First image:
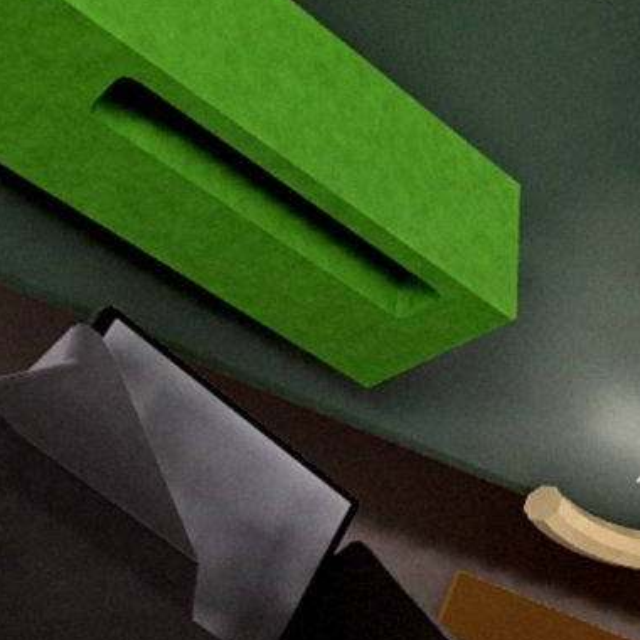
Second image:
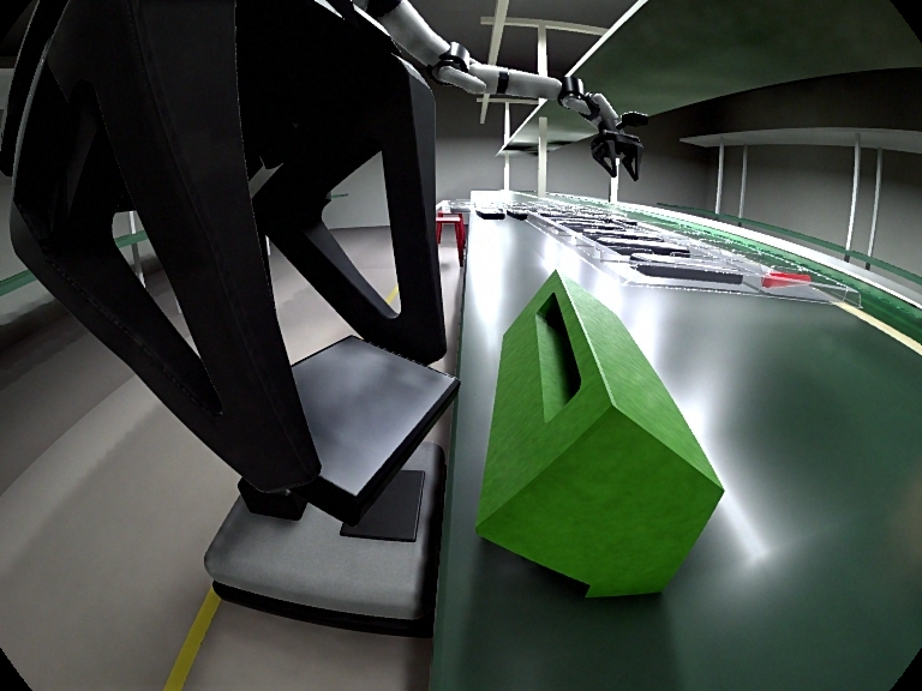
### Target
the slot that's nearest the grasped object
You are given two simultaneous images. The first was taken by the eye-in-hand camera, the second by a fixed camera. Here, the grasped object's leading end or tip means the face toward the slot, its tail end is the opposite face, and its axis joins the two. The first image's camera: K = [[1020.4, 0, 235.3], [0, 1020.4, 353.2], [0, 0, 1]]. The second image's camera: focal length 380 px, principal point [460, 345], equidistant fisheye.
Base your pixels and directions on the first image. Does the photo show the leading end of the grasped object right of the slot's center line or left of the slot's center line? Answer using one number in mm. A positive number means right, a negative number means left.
-0.2

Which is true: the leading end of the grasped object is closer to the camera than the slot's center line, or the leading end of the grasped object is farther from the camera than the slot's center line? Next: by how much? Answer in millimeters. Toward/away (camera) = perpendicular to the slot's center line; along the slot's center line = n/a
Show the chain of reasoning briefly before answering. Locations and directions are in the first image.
The first image: leading end at [235, 408], slot at [277, 209]
The second image: leading end at [421, 438], slot at [551, 338]
Let g be the gap along the axis, d the offset away from the first image's camera, and s the offset to the right in the first image
s ≈ -0.2 mm
In the first image it looks 30.0 mm out along the axis: 0.75 g + 0.66 d = 30.0
In the second image it looks 30.5 mm across the axis (down is positive): 0.96 d - 0.29 s = 30.5
Solving: g = 12.1 mm, d = 31.7 mm
Final answer: Farther, 31.7 mm

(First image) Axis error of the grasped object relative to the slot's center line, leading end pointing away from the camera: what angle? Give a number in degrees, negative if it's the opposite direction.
-11

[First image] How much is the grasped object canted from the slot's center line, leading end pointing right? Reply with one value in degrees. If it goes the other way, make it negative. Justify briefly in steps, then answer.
Leading end at [235, 408]
10 mm back along its center line: [202, 464]
If it were straight, that would be at [223, 467]
The difference has a component of 21.6 px left
At about 6.9 px/mm, that's 21.6 / 6.9 = 3.1 mm
Its tail end leans asin(3.1 / 10) = 18° that way, so its leading end points right
Final answer: 18

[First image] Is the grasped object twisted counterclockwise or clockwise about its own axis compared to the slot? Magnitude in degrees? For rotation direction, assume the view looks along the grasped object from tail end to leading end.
Counterclockwise, 1 degree
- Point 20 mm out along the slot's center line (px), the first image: [252, 334]
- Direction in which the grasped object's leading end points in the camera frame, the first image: [0.49, -0.80, 0.36]
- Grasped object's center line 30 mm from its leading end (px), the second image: [301, 380]
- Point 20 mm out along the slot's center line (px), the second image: [474, 283]
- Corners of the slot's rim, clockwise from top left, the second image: [554, 290], [583, 386], [544, 426], [535, 314]
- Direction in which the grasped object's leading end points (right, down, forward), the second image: [0.92, 0.36, -0.19]
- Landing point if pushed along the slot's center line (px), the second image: [470, 467]
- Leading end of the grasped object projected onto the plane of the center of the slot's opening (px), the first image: [248, 344]
